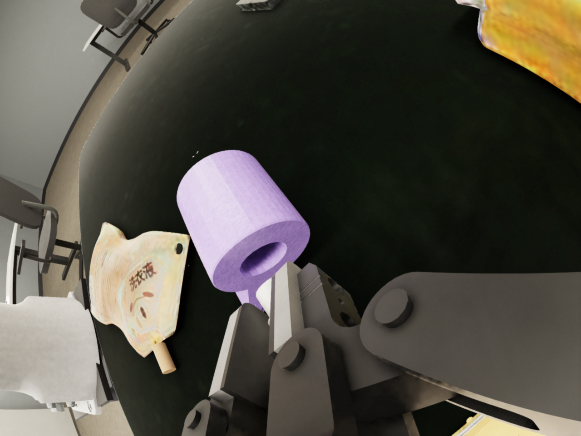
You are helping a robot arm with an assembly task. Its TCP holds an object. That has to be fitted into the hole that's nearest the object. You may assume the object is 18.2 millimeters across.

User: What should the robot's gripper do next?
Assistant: Shift the object 1.7 mm right. Then slide it straight in.
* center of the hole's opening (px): x=263, y=260
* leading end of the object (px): x=273, y=284
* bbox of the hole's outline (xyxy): [239, 242, 286, 276]
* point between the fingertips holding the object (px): x=282, y=317
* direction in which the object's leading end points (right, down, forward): [-0.55, -0.68, 0.48]
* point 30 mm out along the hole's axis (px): x=308, y=328
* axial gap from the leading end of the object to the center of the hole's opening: 9.9 mm
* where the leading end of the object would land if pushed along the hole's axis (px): x=260, y=262
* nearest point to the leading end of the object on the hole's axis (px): x=277, y=281
